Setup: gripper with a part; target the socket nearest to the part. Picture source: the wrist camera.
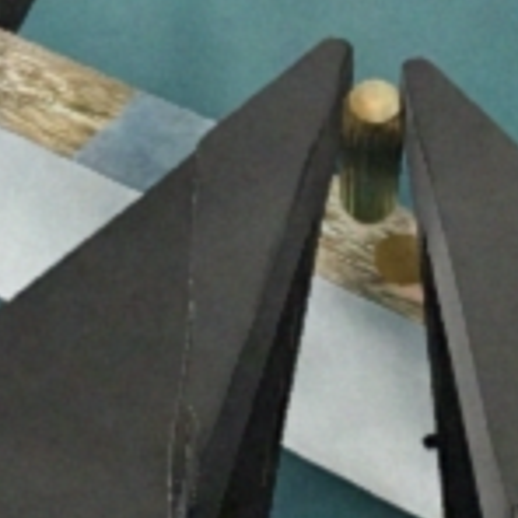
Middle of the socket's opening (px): (403, 259)
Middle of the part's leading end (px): (368, 204)
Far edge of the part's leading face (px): (371, 180)
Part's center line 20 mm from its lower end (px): (373, 121)
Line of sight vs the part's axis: 29°
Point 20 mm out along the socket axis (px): (415, 169)
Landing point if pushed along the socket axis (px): (364, 242)
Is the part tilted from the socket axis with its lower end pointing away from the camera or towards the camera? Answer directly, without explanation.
Away
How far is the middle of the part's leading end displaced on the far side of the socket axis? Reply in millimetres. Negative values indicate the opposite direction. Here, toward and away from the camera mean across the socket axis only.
1.6
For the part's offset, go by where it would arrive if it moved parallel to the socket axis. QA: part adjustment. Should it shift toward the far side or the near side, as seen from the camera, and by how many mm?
Near side, 1.6 mm
